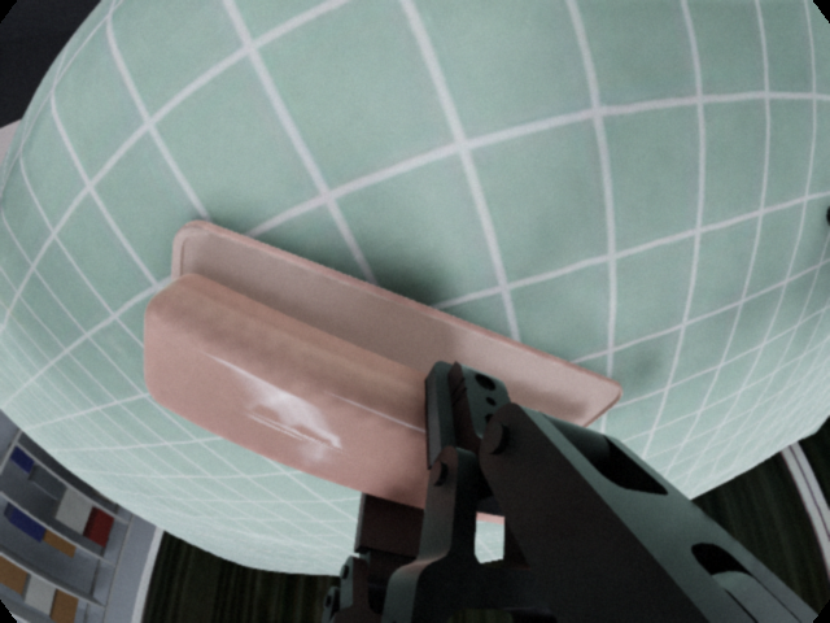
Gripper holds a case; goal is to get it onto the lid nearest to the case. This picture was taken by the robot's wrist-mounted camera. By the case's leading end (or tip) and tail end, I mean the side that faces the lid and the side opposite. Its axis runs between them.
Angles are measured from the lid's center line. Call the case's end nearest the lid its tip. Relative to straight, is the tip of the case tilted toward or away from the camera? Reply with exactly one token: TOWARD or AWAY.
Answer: AWAY

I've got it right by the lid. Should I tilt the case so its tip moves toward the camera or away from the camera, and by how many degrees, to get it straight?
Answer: Tip toward the camera, 13°

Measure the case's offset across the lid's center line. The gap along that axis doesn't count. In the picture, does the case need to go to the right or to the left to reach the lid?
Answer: It needs to go to the right.

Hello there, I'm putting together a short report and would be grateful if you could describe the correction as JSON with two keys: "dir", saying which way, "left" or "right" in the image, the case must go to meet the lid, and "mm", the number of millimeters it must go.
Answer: {"dir": "right", "mm": 0.8}

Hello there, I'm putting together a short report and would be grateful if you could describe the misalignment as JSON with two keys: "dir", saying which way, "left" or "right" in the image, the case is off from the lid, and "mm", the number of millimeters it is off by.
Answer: {"dir": "left", "mm": 0.8}

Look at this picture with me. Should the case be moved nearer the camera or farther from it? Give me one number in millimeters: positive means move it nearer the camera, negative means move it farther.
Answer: +8.7 mm
